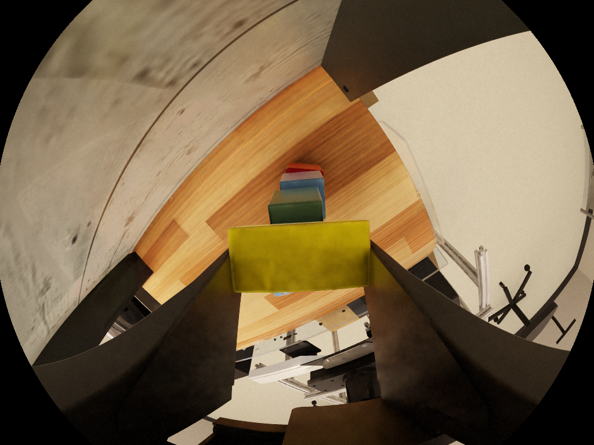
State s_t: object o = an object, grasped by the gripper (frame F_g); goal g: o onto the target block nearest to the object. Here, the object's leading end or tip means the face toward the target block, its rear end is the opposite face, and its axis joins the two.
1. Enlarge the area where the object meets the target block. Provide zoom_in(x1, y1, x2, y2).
zoom_in(240, 180, 420, 360)
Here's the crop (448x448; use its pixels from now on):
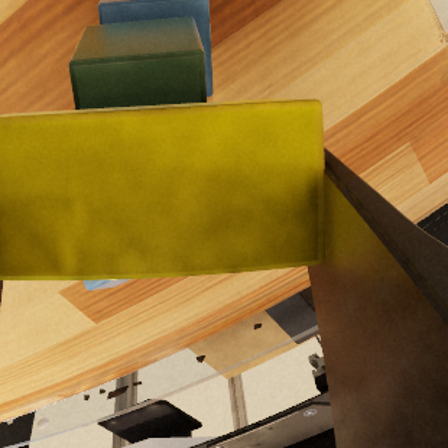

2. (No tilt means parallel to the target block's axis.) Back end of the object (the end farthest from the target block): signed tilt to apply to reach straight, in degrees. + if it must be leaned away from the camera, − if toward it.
24°

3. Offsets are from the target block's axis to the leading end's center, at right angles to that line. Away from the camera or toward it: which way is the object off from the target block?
away

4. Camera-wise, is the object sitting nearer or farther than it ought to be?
farther

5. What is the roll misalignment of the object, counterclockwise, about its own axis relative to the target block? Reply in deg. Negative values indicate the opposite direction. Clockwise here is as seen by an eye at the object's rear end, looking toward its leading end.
-2
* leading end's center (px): [150, 172]
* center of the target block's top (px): [142, 118]
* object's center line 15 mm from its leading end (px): [149, 183]
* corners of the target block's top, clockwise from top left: [67, 63], [204, 51], [209, 169], [87, 178]
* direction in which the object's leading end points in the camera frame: [0.03, -0.02, 1.00]
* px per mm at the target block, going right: 4.6
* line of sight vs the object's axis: 8°
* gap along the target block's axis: 7 mm
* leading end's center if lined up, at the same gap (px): [141, 133]
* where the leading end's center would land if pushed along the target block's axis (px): [150, 156]
